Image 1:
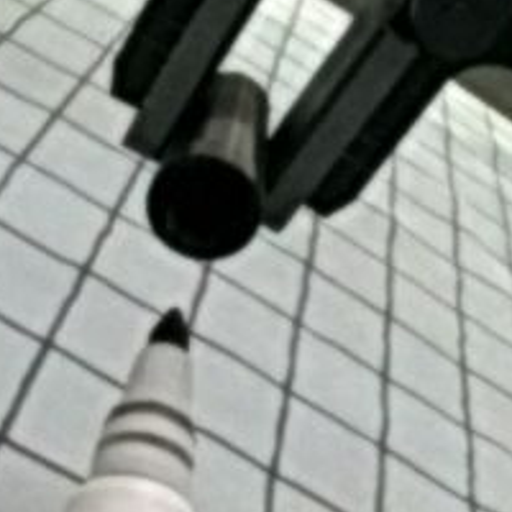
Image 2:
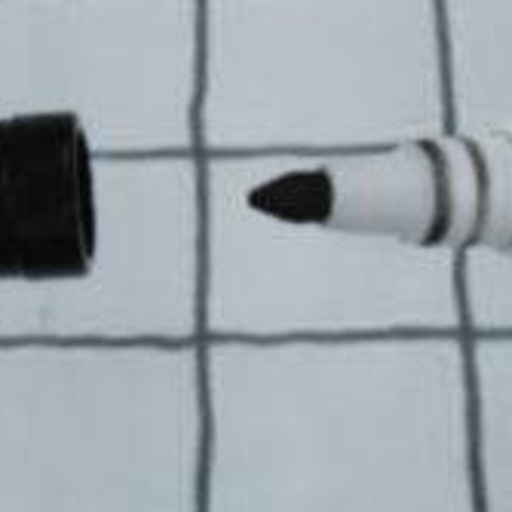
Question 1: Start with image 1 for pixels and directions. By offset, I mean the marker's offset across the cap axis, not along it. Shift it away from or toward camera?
Toward
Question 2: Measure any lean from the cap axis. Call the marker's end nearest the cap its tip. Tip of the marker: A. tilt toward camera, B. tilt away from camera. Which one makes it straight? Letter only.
B
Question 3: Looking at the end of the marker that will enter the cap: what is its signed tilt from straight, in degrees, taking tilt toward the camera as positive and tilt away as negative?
22°
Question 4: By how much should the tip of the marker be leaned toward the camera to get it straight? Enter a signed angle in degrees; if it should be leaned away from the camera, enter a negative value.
-22°
